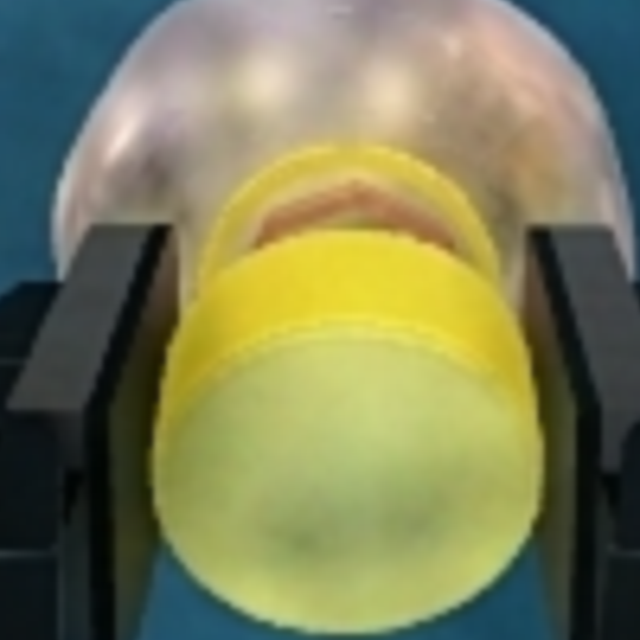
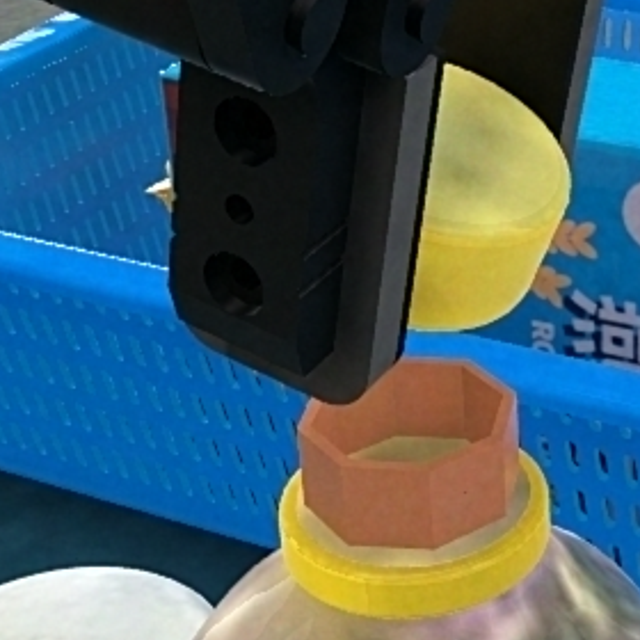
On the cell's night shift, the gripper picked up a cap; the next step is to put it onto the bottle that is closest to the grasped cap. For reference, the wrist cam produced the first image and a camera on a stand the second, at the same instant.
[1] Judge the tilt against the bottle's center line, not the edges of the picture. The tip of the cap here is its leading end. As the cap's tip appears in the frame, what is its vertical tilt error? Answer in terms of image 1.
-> Tip tilted up
